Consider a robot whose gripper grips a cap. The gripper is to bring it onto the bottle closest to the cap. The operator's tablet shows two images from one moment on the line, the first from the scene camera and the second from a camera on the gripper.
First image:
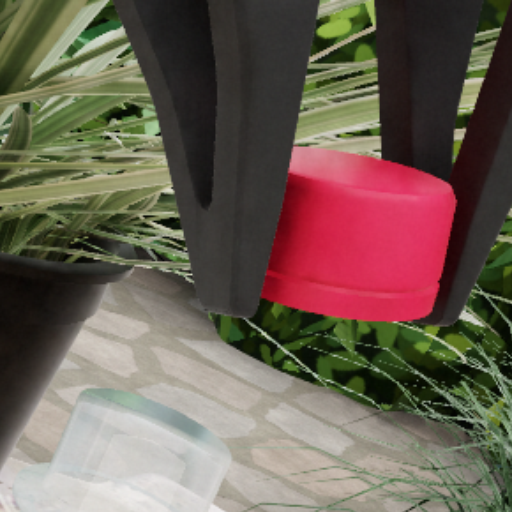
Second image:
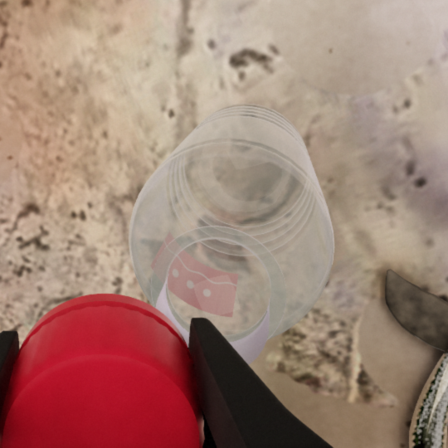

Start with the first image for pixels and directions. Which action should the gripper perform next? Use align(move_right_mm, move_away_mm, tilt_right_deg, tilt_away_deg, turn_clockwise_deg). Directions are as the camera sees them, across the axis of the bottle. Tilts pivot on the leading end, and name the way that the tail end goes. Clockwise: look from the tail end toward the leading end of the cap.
align(-14.6, -6.8, 13, 5, 0)
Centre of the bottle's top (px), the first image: (155,426)
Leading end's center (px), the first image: (326,286)
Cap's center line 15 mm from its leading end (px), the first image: (347,187)
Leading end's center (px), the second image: (104,376)
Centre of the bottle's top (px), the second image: (210,321)
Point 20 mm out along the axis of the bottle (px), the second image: (200,368)
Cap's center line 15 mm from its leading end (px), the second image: (101,432)
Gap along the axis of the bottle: 28.7 mm
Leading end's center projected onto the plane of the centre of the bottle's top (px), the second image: (138,309)
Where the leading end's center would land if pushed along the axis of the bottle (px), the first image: (248,454)
